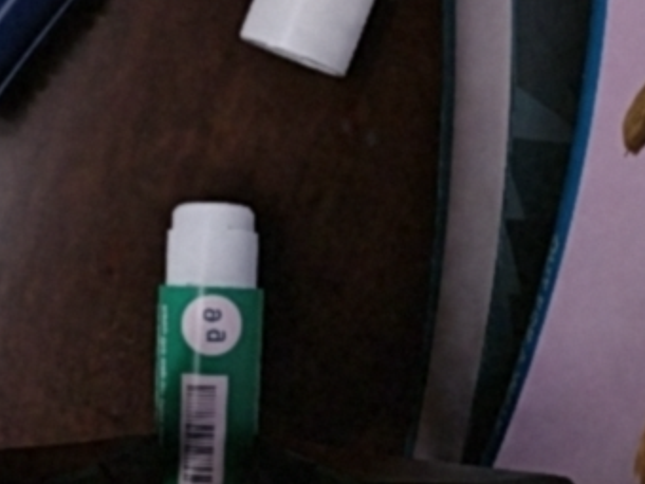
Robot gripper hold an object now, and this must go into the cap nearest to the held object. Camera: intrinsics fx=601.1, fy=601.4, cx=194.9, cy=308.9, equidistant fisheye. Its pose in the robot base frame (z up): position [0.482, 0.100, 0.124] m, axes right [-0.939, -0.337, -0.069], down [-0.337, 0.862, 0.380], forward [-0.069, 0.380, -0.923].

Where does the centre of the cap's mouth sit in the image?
(291, 56)
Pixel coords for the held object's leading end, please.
(213, 208)
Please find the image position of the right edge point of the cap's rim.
(336, 74)
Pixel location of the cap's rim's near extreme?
(293, 54)
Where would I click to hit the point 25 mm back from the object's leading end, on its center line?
(209, 344)
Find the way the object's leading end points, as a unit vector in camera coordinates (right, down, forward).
[0.04, -1.00, -0.03]
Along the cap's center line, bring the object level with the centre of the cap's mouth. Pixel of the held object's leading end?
(274, 50)
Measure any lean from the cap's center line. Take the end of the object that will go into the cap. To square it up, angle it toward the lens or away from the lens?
Toward the lens
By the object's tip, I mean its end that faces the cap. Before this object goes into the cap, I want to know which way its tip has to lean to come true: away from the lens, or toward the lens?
Toward the lens
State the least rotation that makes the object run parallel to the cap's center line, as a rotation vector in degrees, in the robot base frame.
[-22, 0, -18]
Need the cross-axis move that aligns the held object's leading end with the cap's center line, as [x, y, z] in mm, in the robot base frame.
[-3.2, 0.0, 0.5]
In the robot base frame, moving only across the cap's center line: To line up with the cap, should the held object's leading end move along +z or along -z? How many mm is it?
Hard to tell from this view: somewhere between 6 mm -z and 10 mm +z. A closer look or another angle would help.
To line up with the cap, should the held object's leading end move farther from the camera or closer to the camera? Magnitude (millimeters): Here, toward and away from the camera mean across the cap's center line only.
Unclear from this view: somewhere between 21 mm closer and 4 mm farther. I'd look again from closer, or from another side.
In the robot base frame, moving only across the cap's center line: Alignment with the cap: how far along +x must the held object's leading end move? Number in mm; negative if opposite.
-3
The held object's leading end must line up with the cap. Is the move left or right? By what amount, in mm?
3 mm right
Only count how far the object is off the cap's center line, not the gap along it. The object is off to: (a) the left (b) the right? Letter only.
a
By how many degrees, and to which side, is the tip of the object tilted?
19.0° to the left
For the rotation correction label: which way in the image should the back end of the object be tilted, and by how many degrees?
Left, 19.0°
